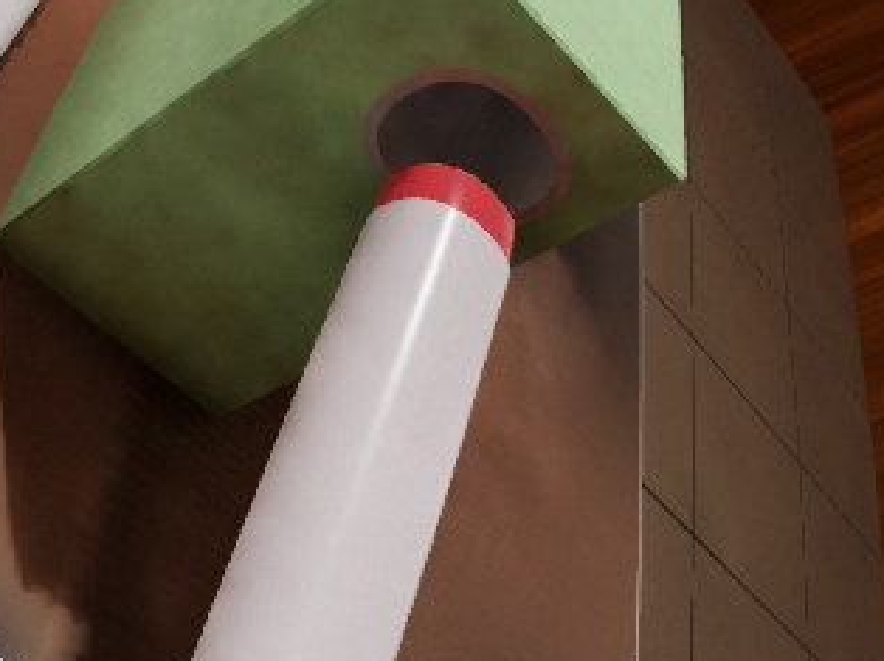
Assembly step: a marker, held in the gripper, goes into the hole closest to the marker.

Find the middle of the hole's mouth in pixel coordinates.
[466, 155]
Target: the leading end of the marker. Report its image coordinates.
[451, 207]
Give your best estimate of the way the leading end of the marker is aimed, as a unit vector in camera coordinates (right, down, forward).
[0.29, -0.77, 0.57]
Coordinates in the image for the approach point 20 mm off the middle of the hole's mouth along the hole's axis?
[445, 290]
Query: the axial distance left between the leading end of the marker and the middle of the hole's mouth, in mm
6.8 mm
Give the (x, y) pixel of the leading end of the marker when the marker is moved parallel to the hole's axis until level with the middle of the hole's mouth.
[458, 164]
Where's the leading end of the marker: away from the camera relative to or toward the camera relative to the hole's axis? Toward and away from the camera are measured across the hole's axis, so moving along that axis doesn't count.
Away
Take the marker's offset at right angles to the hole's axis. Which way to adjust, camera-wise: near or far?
Near.
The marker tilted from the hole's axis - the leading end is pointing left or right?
Right
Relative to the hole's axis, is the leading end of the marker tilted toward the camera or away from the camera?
Toward
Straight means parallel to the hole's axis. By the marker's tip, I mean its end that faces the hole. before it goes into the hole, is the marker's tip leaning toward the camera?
yes
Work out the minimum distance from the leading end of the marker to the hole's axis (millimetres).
1.6 mm
